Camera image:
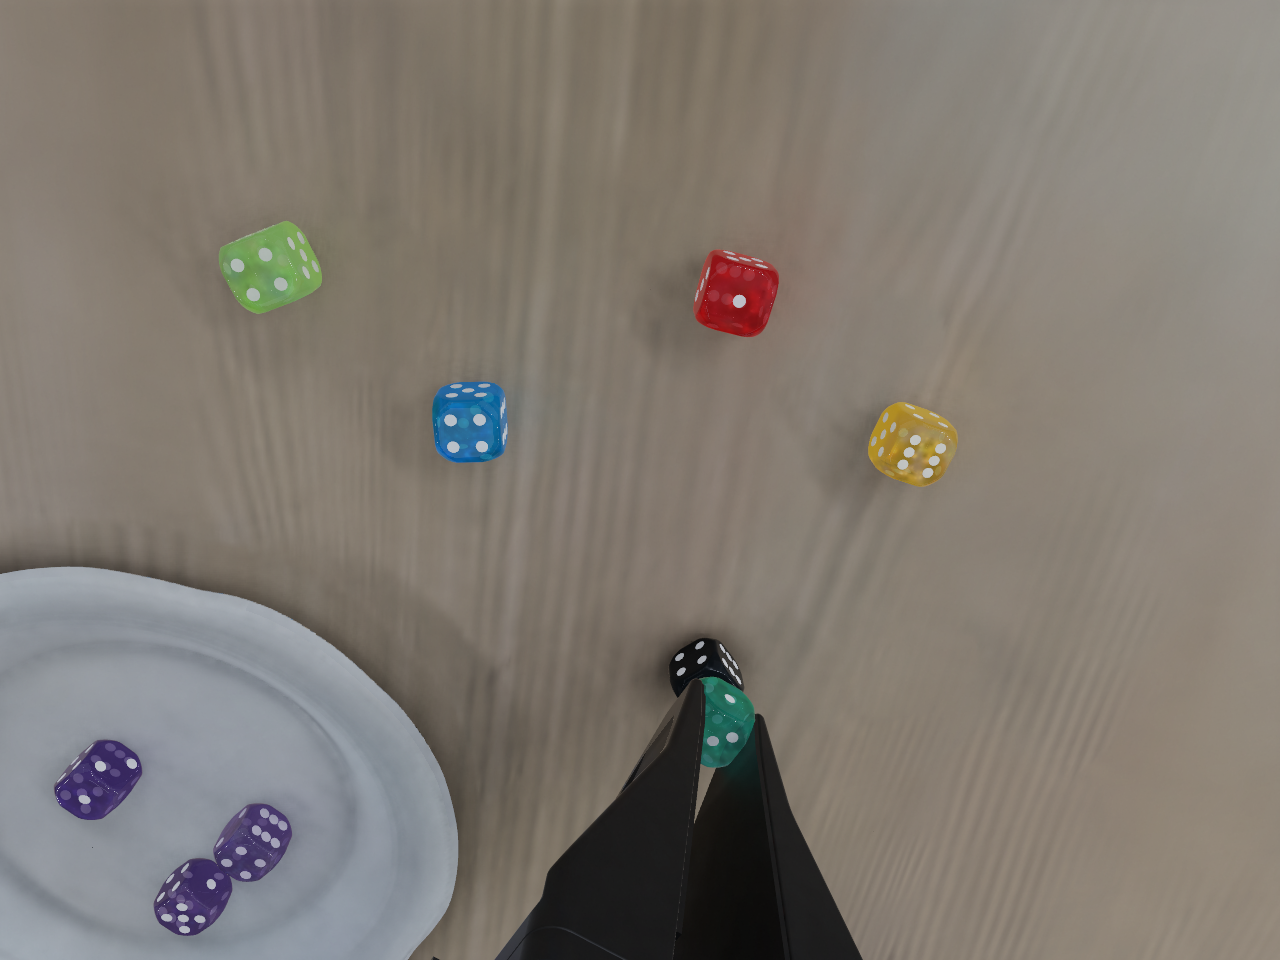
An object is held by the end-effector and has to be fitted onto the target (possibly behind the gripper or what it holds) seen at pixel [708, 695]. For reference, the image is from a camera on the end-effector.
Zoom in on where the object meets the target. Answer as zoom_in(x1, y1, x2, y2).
zoom_in(610, 590, 800, 780)
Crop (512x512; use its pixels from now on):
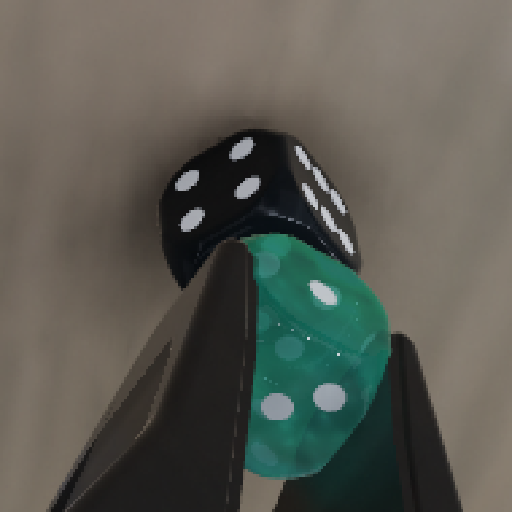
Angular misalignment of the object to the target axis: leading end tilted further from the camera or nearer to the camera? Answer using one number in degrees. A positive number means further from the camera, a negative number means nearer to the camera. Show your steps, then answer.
If it were straight, the object would be seen about 38° from end-on
It's seen about 33° from end-on
Its tail end leans 38 - 33 = 5° nearer to the camera, so its leading end points further from the camera
Answer: 5
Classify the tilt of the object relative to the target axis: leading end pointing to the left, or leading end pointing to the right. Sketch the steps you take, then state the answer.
Leading end at (277, 306)
10 mm back along its center line: (277, 376)
If it were straight, that would be at (289, 385)
The difference has a component of 10.6 px to the left
At about 12.46 px/mm, that's 10.6 / 12.46 = 0.9 mm
Its tail end leans asin(0.9 / 10) = 5° that way, so its leading end points to the right
Answer: right
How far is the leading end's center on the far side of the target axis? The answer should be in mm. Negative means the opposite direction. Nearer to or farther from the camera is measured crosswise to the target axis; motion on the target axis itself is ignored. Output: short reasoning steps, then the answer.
Leading end at (277, 306), target at (266, 284)
Gap along the axis ≈ 9.4 mm
Pushed straight on, it lands at (266, 237)
Its miss has a component of 46.2 px nearer to the camera
Scale that way ≈ 9.27 px/mm
Offset = 46.2 / 9.27 = 5.0 mm
Answer: -5.0
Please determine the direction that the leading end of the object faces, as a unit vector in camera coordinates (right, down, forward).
[0.07, -0.34, 0.94]
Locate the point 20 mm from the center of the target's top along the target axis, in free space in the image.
(289, 438)
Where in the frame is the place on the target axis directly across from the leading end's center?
(276, 354)
